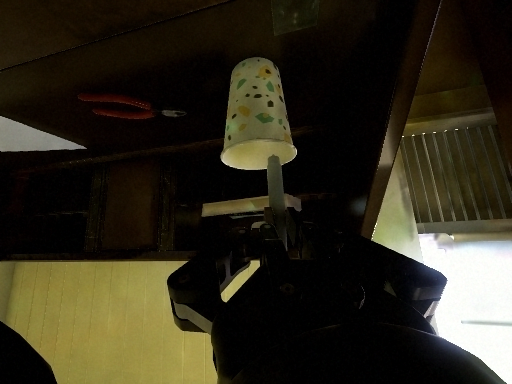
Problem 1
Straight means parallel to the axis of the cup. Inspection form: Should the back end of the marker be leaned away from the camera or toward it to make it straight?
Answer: The back end should be leaned 14.5° away from the camera.
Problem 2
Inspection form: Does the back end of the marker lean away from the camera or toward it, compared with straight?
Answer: The back end leans 14.5° toward the camera.
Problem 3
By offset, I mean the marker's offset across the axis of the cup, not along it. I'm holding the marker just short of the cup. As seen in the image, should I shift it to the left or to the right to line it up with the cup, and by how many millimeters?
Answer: To the left, 17 mm
